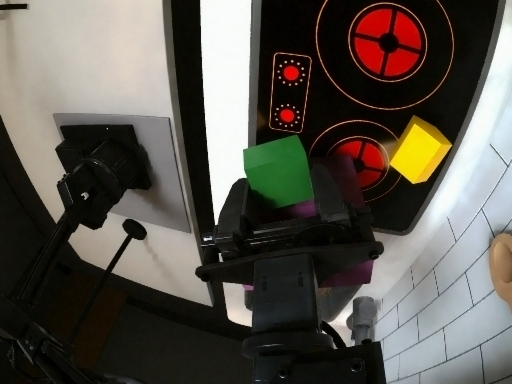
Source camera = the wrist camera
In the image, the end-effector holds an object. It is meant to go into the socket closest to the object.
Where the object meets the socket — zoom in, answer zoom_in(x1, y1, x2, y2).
zoom_in(220, 120, 370, 270)
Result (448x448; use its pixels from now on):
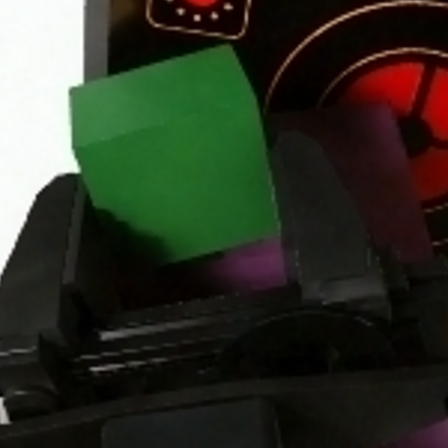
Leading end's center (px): (192, 220)
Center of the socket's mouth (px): (190, 309)
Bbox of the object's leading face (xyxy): [112, 169, 282, 276]
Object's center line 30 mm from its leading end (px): (163, 117)
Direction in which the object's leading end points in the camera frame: [0.28, 0.75, 0.60]
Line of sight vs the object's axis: 51°
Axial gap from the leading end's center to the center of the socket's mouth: 7.2 mm
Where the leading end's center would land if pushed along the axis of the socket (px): (198, 242)
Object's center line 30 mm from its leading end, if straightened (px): (166, 115)
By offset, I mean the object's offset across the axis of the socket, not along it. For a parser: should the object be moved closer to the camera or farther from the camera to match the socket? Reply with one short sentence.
It should be moved closer to the camera.
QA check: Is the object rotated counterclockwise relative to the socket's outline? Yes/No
Yes
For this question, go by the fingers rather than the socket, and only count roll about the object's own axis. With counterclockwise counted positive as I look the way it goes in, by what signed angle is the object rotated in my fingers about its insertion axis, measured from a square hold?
7°
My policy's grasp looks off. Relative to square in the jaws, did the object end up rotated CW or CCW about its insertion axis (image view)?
CCW
